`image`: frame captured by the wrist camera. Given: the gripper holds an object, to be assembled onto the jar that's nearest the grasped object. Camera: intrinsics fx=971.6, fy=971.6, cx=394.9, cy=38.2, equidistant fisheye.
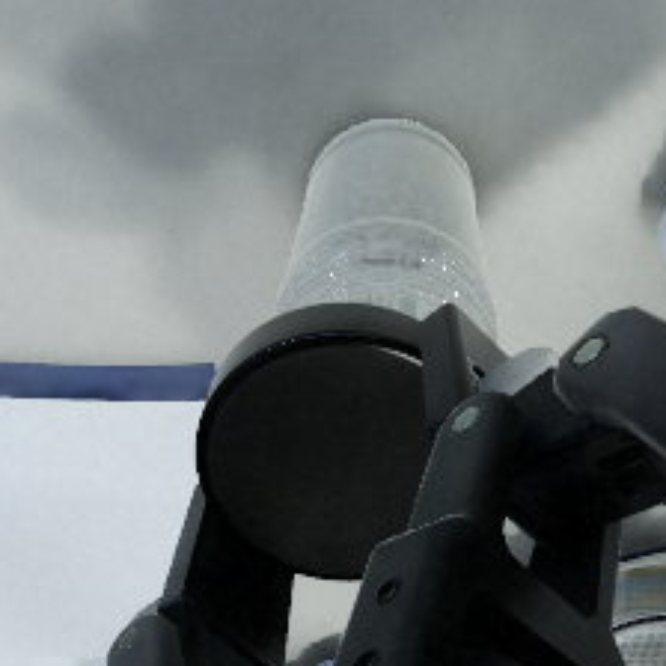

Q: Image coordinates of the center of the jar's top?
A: [382, 379]
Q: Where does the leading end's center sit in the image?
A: [346, 430]
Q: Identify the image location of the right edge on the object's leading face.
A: [488, 436]
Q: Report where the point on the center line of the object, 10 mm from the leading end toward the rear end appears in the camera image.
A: [345, 459]
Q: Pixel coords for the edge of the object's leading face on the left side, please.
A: [204, 418]
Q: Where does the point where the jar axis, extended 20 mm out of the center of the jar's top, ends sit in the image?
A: [380, 437]
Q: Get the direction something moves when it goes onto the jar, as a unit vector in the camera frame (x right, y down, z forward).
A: [0.01, -0.21, 0.98]
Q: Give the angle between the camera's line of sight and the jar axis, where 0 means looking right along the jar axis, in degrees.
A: 32°
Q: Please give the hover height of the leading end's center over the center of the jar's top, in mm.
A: 21.4 mm
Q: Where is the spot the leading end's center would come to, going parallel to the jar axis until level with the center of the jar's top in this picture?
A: [352, 368]
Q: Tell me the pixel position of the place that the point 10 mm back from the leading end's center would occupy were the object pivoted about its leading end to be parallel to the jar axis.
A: [343, 464]
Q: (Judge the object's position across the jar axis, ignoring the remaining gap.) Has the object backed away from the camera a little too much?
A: No
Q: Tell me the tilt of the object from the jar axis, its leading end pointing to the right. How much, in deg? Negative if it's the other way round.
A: -1
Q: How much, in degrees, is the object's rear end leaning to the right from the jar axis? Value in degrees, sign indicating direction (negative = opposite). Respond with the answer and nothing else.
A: 1
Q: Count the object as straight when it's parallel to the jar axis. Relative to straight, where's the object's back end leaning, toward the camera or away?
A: It's leaning toward the camera.
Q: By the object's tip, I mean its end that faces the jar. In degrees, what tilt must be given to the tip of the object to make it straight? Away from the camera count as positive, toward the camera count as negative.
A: -6°
